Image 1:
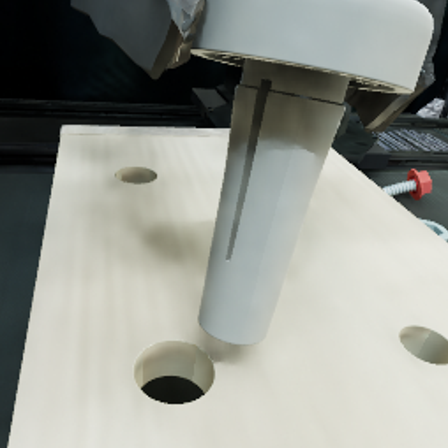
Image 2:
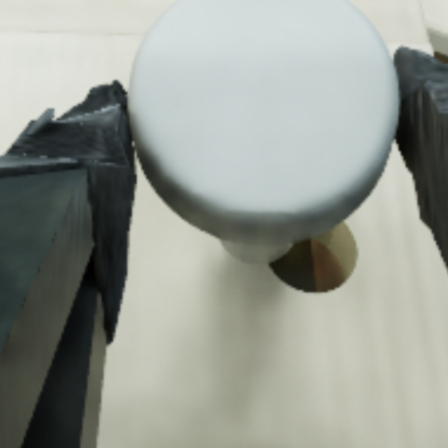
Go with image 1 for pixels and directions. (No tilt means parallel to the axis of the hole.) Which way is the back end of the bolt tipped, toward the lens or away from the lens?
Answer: Away from the lens
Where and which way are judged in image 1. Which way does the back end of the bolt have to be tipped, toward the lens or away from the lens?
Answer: Toward the lens
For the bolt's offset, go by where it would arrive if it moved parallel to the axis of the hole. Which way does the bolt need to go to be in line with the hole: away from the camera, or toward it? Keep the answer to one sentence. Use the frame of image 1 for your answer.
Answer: It needs to go toward the camera.
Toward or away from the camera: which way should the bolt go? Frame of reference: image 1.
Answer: Toward the camera
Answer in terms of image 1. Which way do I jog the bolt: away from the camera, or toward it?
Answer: toward
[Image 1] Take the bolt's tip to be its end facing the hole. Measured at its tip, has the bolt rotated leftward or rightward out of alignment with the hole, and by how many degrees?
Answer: Leftward, 4.1°
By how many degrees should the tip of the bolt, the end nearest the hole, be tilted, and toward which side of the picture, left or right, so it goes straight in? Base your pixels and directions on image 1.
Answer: 4.1° to the right
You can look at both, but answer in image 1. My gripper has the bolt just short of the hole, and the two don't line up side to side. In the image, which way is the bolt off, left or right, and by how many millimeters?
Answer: Right, 10.1 mm
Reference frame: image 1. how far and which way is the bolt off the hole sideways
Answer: 10.1 mm right
